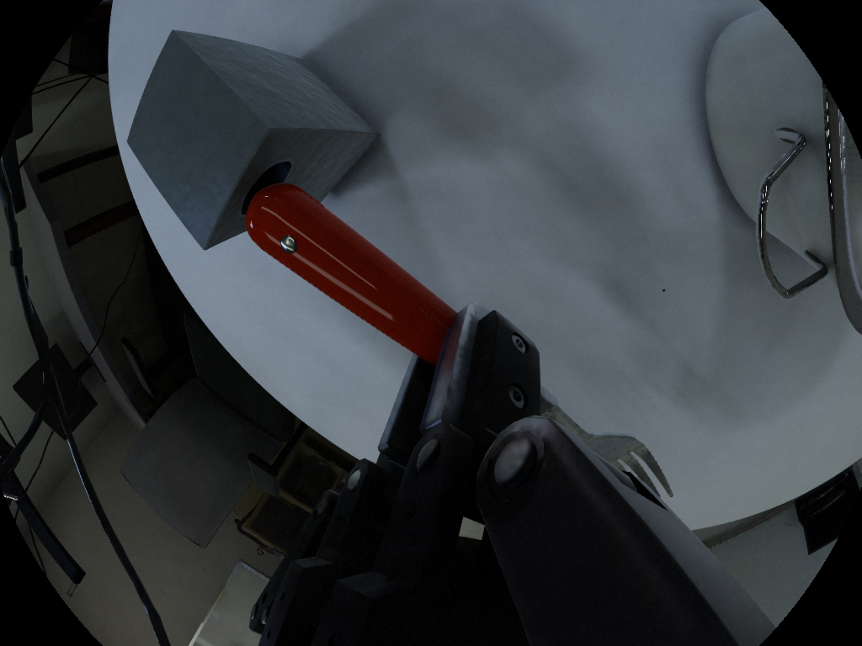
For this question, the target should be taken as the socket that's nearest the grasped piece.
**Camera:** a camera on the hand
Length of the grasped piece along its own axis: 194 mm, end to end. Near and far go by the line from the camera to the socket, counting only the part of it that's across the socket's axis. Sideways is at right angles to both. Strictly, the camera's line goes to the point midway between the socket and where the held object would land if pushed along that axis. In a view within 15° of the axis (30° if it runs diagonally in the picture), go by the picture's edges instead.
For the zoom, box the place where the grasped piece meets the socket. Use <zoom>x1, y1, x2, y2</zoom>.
<zoom>150, 110, 490, 450</zoom>
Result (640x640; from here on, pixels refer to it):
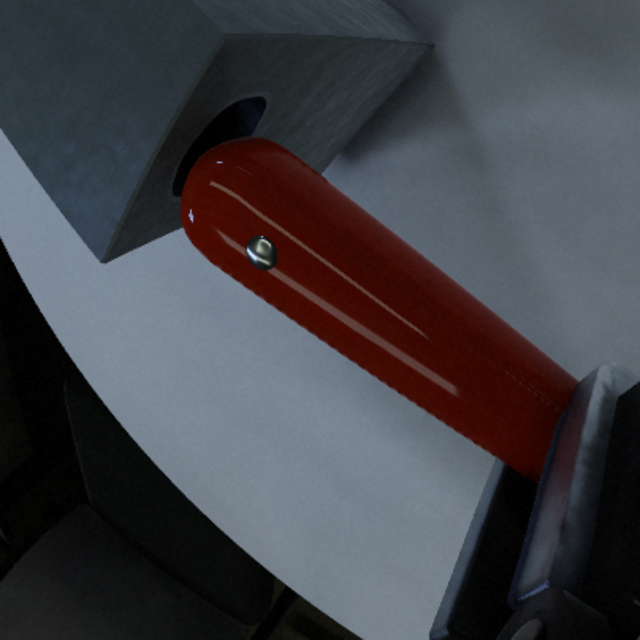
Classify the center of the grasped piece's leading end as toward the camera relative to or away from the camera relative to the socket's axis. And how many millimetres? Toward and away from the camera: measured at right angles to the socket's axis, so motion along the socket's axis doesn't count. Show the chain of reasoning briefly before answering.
Leading end at (197, 169), socket at (218, 147)
Gap along the axis ≈ 3.1 mm
Pushed straight in, it lands at (184, 155)
Its miss has a component of 17.4 px toward the camera
Scale that way ≈ 2.7 px/mm
Offset = 17.4 / 2.7 = 6.4 mm
Answer: Toward, 6.4 mm
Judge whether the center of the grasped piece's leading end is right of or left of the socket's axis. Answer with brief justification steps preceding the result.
Leading end at (197, 169), socket at (218, 147)
Gap along the axis ≈ 3.1 mm
Pushed straight in, it lands at (184, 155)
Its miss has a component of 30.1 px left
Scale that way ≈ 7.09 px/mm
Offset = 30.1 / 7.09 = 4.2 mm
Answer: Left
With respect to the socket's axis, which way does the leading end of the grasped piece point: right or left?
Left
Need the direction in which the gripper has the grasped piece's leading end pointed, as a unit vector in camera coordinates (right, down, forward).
[-0.78, -0.57, -0.26]
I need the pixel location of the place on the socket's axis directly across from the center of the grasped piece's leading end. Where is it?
(230, 161)
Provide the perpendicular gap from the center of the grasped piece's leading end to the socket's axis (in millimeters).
7.7 mm
